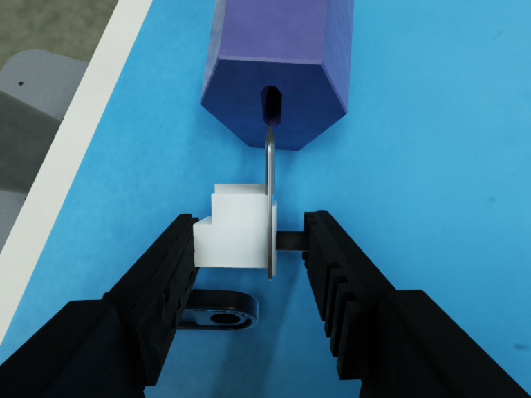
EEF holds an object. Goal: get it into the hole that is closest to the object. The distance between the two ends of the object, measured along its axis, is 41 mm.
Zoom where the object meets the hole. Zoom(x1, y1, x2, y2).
zoom(130, 70, 400, 340)
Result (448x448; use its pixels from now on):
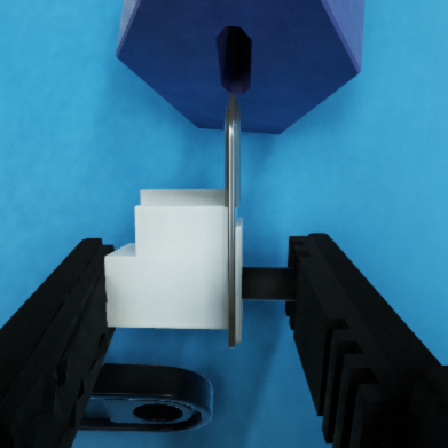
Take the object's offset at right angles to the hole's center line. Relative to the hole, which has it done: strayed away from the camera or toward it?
away
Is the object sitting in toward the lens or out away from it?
out
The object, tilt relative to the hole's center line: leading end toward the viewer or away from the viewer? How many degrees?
Toward, 13°
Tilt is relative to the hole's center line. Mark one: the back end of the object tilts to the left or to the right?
right
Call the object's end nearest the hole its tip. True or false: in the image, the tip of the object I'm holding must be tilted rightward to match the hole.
True
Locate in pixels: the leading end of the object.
(233, 94)
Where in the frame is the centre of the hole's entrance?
(235, 65)
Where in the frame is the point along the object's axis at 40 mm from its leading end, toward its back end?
(233, 325)
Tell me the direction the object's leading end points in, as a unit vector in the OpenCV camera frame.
[0.00, -1.00, -0.09]
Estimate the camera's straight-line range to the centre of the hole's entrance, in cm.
6.5 cm
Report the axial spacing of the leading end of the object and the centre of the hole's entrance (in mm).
3.8 mm
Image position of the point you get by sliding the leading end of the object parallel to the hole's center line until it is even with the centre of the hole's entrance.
(235, 73)
